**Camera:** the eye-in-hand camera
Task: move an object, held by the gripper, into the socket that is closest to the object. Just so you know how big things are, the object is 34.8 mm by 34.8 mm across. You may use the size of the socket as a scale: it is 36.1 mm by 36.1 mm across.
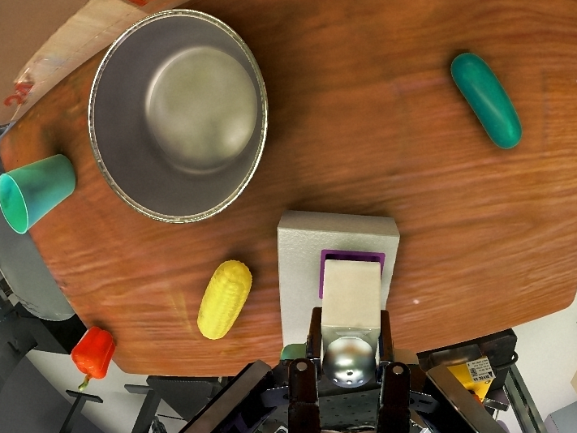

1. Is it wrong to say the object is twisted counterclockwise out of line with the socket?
No

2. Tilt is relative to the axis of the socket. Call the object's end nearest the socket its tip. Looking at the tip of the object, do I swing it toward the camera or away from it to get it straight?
Toward

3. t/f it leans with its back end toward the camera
true

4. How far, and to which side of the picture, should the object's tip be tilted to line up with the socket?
3° to the left

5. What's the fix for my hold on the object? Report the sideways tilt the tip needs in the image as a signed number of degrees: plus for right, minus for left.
-3°

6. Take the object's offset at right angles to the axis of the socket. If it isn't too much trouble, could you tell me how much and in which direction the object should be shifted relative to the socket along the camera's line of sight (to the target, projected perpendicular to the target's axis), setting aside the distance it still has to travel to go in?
2 mm away from the camera

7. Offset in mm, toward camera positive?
2 mm

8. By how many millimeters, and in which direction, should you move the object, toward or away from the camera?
2 mm away from the camera
